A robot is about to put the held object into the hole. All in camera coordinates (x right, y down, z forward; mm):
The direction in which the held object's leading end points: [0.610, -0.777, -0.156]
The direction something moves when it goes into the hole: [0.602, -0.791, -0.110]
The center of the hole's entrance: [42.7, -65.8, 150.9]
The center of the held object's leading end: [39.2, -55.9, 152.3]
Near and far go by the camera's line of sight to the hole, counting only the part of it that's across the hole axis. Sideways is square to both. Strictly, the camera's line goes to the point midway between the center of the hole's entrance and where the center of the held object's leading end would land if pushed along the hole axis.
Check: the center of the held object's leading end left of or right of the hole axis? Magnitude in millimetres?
right, 3.2 mm
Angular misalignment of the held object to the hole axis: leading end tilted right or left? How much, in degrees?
right, 1°
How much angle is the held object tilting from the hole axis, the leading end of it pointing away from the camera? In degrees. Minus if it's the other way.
-3
